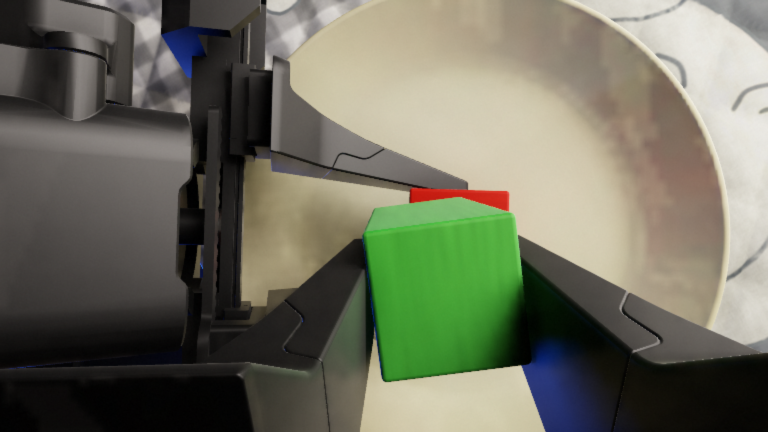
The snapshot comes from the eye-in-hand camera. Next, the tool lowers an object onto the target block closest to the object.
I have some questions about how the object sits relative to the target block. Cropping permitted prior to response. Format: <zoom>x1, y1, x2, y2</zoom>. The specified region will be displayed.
<zoom>300, 90, 560, 350</zoom>
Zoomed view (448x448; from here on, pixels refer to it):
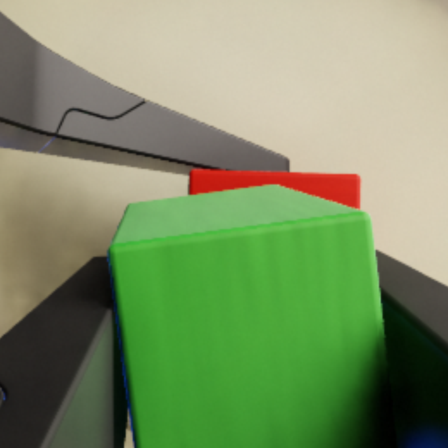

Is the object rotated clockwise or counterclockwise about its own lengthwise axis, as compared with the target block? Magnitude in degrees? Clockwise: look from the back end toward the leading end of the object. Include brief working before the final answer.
Across its leading end, its midline runs from (136, 279) to (287, 260)
Matched to the target block, that would run from (135, 267) to (287, 272)
So it's rolled about 9° counterclockwise
So: Counterclockwise, 9°

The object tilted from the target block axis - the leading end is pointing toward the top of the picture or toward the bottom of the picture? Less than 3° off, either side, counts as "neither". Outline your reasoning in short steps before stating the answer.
Leading end at (211, 269)
50 mm back along its center line: (238, 326)
If it were straight, that would be at (195, 293)
The difference has a component of 33.2 px toward the bottom of the picture
At about 8.0 px/mm, that's 33.2 / 8.0 = 4.2 mm
Its back end leans asin(4.2 / 50) = 5° that way, so its leading end points toward the top of the picture
So: Up

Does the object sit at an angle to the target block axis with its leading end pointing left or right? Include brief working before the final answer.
Leading end at (211, 269)
50 mm back along its center line: (238, 326)
If it were straight, that would be at (195, 293)
The difference has a component of 42.5 px right
At about 8.02 px/mm, that's 42.5 / 8.02 = 5.3 mm
Its back end leans asin(5.3 / 50) = 6° that way, so its leading end points left
So: Left

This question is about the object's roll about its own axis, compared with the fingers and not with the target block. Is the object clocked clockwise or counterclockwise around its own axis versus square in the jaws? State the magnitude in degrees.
Counterclockwise, 6°

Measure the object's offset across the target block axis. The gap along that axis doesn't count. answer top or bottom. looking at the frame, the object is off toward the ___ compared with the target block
bottom

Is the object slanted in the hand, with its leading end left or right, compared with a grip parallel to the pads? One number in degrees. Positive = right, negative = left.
0

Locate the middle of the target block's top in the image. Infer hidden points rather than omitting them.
(271, 257)

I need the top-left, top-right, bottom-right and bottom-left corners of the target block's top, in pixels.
(187, 168), (362, 172), (356, 348), (182, 340)

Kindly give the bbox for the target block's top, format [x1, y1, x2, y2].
[182, 168, 362, 348]

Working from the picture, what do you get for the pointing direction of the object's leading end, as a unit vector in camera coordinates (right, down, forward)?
[0.01, -0.08, 1.00]

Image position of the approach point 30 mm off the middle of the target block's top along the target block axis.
(277, 266)

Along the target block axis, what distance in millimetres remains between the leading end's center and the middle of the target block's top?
Unclear from nearly end-on: roughly 0 to 13 mm. A look from the side would help.

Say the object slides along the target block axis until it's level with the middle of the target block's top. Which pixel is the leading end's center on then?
(212, 268)
